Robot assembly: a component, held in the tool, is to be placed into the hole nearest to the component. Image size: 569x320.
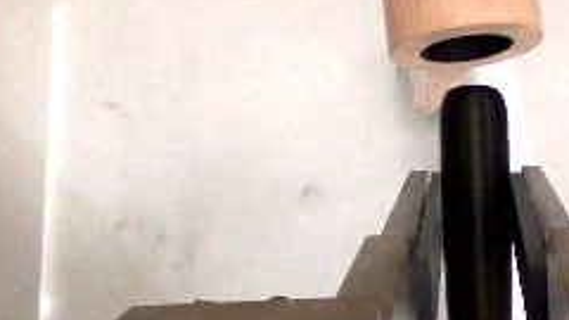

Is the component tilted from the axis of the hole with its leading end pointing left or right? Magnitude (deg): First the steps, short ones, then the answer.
Leading end at (472, 88)
30 mm back along its center line: (477, 224)
If it were straight, that would be at (492, 222)
The difference has a component of 15.3 px left
At about 4.62 px/mm, that's 15.3 / 4.62 = 3.3 mm
Its rear end leans asin(3.3 / 30) = 6° that way, so its leading end points right
Answer: right, 6°
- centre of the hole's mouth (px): (467, 49)
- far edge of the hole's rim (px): (468, 60)
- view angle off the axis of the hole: 74°
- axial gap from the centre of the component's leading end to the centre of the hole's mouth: 9.4 mm
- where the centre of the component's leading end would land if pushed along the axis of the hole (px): (466, 49)
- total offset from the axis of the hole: 0.1 mm
